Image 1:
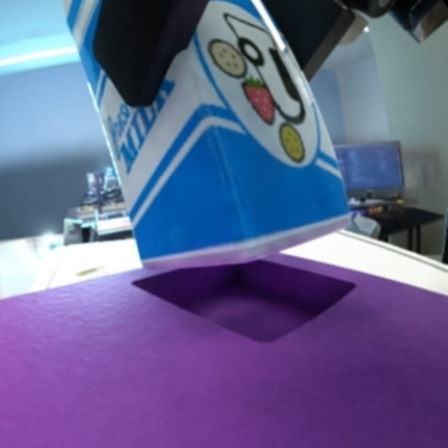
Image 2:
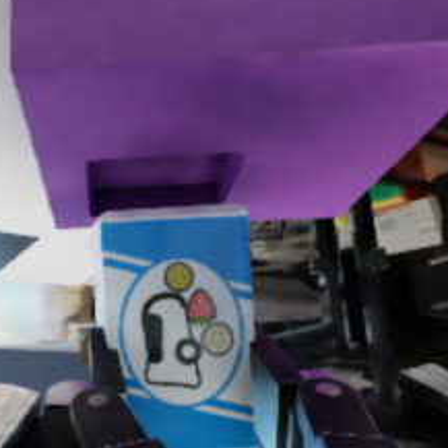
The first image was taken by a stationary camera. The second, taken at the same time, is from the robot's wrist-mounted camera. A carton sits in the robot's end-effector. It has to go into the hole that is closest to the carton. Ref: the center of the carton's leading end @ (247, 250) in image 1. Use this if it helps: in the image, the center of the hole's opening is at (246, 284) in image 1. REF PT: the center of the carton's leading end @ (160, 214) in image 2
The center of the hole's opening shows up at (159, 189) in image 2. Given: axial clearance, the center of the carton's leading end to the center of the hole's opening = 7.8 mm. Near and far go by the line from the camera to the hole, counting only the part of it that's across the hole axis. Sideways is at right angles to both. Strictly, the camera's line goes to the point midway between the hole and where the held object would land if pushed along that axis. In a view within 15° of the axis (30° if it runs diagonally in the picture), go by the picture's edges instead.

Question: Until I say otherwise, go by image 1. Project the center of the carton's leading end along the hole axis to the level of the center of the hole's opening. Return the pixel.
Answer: (246, 283)
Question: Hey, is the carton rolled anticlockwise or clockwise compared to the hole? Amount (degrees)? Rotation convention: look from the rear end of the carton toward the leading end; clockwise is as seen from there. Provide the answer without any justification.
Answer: Clockwise, 5 degrees
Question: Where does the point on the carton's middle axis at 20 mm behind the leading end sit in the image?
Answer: (224, 163)
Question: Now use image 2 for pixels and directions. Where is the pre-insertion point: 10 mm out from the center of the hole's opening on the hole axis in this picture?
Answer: (161, 221)
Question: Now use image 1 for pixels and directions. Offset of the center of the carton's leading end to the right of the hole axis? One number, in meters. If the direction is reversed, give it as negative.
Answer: -0.0002
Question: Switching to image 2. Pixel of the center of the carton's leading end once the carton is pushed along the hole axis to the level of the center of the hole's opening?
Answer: (159, 189)
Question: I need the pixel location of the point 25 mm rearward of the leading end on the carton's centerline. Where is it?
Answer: (165, 301)
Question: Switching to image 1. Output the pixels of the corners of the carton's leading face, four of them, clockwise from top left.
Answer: (140, 272), (246, 243), (354, 226), (248, 263)
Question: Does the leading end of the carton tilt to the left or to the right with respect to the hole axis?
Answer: Right
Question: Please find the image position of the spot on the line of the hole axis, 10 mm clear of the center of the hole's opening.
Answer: (247, 241)
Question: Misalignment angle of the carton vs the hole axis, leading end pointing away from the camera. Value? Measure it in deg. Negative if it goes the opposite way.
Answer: -8
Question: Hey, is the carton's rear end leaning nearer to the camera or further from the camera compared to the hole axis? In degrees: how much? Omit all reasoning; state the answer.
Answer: Further, 8 degrees
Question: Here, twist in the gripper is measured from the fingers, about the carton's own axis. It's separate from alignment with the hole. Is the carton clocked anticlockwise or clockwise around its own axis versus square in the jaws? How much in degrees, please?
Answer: Clockwise, 1 degree
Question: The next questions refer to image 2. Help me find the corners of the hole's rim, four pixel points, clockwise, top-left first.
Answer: (83, 159), (249, 150), (220, 212), (90, 218)
